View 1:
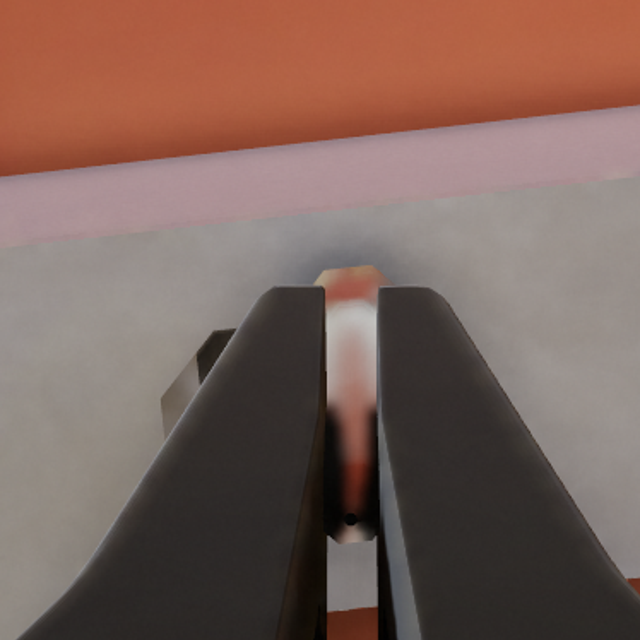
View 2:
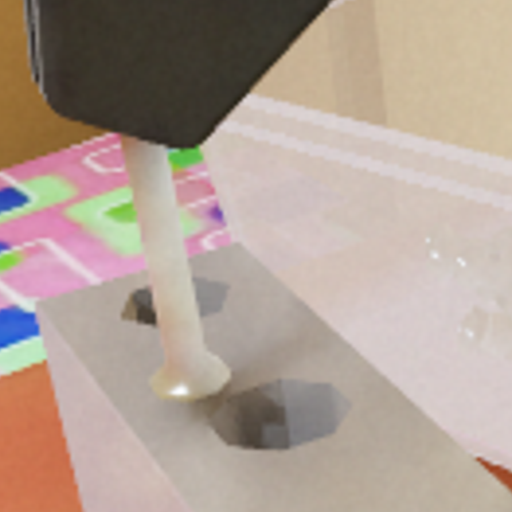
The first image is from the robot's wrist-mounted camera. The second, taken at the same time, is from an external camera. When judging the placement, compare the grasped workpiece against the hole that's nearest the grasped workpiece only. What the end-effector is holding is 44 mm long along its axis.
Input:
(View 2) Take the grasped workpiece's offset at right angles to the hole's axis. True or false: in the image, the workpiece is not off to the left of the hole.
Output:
False

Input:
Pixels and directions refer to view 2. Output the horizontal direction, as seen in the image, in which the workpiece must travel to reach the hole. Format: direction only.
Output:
right

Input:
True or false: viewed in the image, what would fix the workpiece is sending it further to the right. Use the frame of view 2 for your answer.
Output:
True

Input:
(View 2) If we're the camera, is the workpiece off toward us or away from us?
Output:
away from us
